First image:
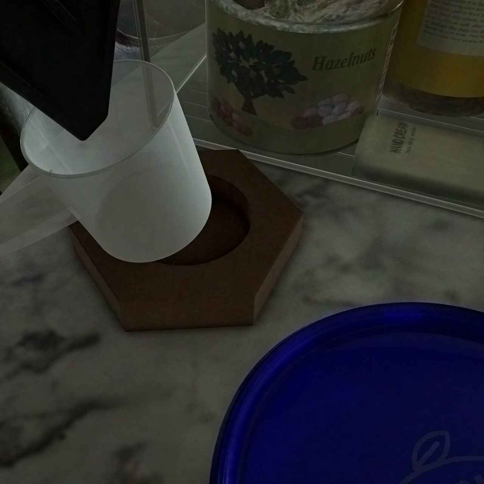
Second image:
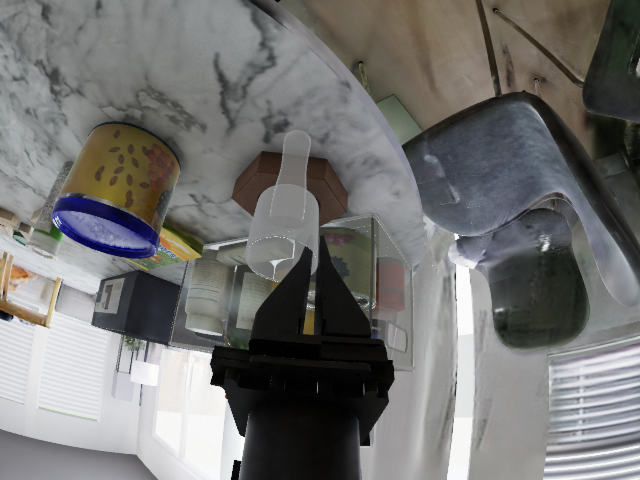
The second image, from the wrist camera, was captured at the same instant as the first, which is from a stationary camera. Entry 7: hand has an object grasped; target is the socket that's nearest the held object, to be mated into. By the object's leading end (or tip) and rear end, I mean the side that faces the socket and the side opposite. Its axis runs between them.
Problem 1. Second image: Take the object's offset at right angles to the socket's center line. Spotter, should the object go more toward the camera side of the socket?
No

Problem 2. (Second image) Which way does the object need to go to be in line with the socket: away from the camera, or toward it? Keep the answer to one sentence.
It needs to go away from the camera.

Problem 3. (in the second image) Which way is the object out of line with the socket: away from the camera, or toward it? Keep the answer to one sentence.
It is out of line toward the camera.

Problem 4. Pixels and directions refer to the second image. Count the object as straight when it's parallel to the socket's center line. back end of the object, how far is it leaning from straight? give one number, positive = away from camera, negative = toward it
-16°

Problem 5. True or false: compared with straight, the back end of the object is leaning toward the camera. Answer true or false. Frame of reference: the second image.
true
